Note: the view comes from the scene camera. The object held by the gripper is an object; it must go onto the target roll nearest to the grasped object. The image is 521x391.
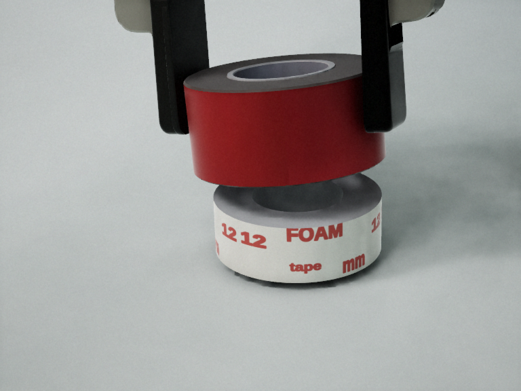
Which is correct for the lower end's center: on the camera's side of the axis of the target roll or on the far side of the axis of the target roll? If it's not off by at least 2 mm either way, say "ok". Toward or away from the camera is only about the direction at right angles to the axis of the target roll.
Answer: far side
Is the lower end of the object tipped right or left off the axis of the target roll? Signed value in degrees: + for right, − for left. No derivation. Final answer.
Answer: 4.2
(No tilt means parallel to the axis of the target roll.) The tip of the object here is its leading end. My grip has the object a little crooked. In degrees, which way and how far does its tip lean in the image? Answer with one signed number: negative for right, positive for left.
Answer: -4.2°
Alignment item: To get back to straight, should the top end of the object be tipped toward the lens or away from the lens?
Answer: The top end should be tipped 7.4° toward the lens.
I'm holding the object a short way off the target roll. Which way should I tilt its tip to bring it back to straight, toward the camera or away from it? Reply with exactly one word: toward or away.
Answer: away
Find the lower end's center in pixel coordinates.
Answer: (288, 161)
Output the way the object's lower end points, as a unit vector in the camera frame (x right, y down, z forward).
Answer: [0.10, 0.96, 0.26]
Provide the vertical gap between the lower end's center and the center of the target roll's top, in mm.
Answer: 7.4
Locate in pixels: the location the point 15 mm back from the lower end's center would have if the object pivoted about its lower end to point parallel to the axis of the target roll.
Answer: (287, 109)
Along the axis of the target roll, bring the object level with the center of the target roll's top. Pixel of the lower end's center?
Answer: (289, 186)
